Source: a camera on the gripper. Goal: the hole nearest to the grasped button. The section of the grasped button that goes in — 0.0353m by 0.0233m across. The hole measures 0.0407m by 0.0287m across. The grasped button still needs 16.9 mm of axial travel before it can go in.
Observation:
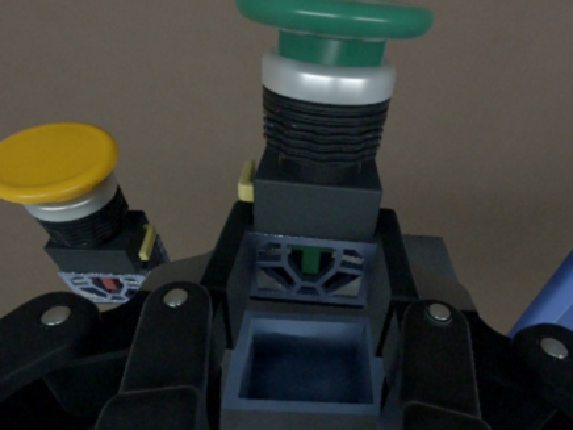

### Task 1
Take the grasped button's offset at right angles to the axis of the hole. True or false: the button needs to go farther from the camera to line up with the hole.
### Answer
False
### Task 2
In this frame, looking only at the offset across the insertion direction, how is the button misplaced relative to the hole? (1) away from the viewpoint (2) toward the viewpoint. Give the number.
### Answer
1
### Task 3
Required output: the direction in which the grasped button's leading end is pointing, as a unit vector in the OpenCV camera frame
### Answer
[-0.08, 0.79, 0.60]
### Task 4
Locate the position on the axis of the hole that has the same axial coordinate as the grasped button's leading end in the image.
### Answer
(311, 328)
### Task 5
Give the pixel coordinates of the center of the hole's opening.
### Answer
(307, 357)
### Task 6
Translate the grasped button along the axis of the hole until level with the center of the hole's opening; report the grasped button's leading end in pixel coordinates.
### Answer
(305, 312)
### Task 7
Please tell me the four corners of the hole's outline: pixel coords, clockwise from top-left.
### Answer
(251, 318), (365, 324), (374, 404), (237, 398)
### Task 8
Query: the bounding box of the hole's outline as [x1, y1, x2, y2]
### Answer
[237, 318, 374, 404]
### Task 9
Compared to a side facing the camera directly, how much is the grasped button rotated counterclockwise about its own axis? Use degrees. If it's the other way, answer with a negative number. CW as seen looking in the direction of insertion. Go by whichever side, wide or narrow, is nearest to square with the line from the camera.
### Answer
1
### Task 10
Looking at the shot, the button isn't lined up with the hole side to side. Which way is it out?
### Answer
Left
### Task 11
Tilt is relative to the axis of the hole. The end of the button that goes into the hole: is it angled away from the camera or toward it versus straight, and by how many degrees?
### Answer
Toward the camera, 7°
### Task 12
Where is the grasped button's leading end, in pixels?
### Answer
(308, 282)
